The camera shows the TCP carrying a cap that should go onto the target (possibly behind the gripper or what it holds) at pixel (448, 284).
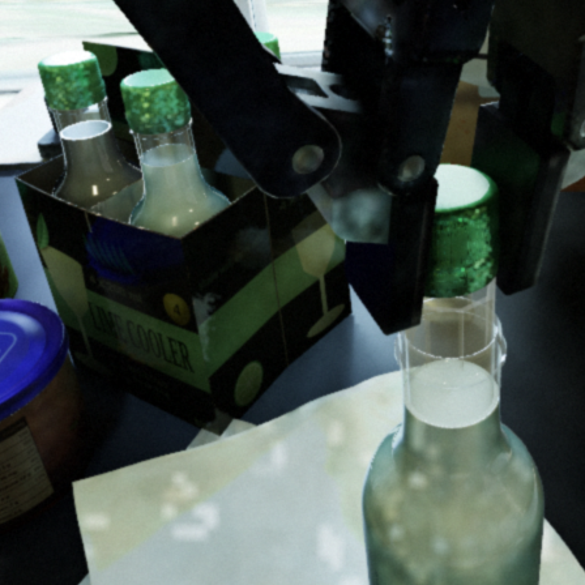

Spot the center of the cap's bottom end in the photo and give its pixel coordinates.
[441, 266]
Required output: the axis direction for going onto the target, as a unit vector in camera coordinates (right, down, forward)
[0.04, 0.87, 0.49]
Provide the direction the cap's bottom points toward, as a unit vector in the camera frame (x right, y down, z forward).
[0.05, 0.89, 0.46]
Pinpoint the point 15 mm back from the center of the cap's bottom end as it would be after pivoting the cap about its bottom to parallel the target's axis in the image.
[440, 207]
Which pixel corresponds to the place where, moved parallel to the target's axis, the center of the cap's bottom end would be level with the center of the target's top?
[441, 274]
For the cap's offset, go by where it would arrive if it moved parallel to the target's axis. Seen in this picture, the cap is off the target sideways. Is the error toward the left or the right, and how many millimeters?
Toward the left, 1.6 mm
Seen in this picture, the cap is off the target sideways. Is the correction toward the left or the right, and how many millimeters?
Toward the right, 1.6 mm
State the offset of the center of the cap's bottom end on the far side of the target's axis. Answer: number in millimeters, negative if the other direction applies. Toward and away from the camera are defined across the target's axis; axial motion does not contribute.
+3.8
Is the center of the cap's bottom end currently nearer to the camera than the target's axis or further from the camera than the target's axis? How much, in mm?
Further, 3.8 mm
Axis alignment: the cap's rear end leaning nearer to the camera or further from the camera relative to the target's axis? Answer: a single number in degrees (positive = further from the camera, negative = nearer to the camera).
+2
